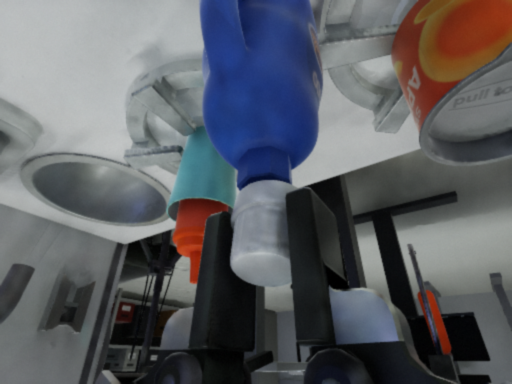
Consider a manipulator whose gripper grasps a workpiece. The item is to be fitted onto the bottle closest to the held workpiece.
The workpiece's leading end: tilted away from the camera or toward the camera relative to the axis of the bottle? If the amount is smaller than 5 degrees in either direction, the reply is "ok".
Away

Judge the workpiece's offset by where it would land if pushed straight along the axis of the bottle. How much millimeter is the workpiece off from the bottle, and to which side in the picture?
2 mm to the right
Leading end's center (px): [272, 207]
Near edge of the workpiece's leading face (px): [273, 178]

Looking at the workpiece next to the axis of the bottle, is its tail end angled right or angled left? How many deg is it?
Left, 6.8 degrees
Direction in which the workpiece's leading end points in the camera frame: [0.14, -0.68, 0.72]
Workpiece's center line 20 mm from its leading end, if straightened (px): [273, 268]

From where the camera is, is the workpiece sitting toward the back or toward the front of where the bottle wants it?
front
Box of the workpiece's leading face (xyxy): [235, 178, 310, 231]
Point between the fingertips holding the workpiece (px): [270, 216]
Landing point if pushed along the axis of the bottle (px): [271, 186]
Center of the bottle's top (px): [265, 188]
